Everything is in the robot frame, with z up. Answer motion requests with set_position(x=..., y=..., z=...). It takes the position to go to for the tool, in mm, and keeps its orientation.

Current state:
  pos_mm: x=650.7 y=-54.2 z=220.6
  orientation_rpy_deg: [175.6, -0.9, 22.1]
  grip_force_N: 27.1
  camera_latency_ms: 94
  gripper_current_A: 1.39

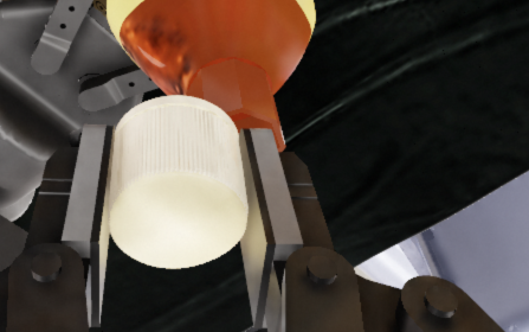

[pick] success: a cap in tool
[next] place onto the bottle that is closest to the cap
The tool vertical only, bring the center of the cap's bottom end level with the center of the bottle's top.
set_position(x=650.7, y=-54.2, z=216.8)
